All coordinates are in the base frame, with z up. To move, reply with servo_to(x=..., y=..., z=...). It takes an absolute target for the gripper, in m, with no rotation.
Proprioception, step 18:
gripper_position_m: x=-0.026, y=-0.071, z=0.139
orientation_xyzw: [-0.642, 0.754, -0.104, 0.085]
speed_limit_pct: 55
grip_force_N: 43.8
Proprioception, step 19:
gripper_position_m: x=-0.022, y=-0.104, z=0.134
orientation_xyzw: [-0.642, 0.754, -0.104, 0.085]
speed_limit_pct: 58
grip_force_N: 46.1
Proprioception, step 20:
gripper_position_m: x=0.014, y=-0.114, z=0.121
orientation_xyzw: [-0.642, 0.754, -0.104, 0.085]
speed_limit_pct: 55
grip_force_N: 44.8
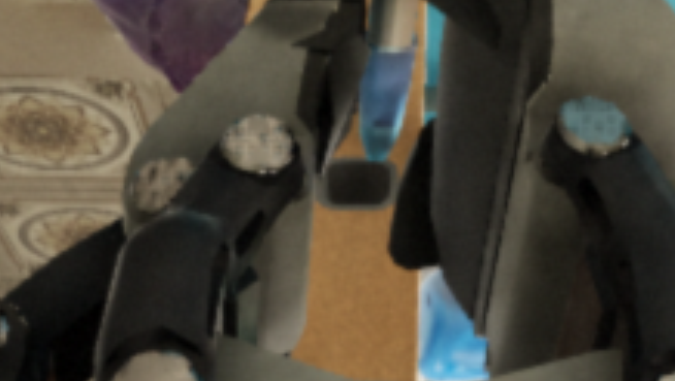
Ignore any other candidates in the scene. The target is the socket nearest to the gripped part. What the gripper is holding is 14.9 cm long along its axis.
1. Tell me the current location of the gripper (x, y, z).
x=0.014, y=-0.114, z=0.121
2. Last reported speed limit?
55%
